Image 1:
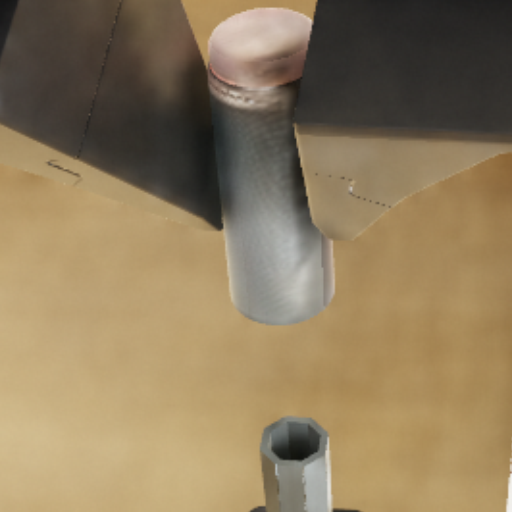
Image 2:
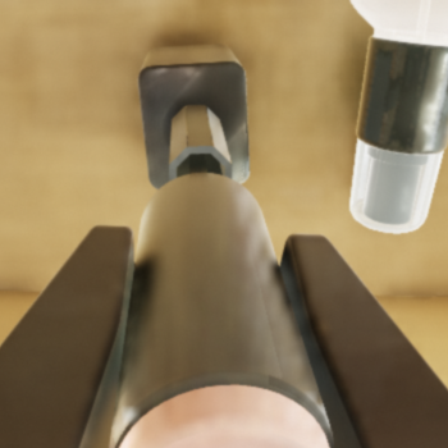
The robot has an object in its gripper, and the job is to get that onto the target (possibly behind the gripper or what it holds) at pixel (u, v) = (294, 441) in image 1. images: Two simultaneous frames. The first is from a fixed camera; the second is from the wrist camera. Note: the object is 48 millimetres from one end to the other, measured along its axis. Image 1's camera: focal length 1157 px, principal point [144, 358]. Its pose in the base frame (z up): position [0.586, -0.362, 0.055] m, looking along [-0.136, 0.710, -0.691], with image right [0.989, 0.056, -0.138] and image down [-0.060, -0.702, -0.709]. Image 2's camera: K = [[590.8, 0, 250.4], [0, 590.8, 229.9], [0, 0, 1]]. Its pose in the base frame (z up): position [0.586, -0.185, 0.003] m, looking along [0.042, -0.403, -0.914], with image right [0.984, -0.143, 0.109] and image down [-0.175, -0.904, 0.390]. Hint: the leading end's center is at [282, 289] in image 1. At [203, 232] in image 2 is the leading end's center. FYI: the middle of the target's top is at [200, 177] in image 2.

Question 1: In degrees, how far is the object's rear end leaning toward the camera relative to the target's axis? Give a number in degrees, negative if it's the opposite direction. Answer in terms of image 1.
0.1

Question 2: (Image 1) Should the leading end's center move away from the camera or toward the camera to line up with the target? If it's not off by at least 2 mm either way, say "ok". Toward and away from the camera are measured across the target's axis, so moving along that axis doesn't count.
Toward

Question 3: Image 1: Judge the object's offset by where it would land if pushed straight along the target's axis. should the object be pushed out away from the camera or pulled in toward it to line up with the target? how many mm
pulled in toward the camera, 3.2 mm
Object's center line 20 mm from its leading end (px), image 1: [274, 192]
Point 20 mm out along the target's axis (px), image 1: [288, 364]
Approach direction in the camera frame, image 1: [0.14, 0.71, 0.69]
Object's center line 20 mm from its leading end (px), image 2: [209, 306]
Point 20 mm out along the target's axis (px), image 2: [204, 215]
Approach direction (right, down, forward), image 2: [-0.11, -0.39, 0.91]
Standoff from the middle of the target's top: 34.2 mm
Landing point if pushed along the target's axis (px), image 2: [196, 161]
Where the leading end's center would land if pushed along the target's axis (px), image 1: [292, 428]
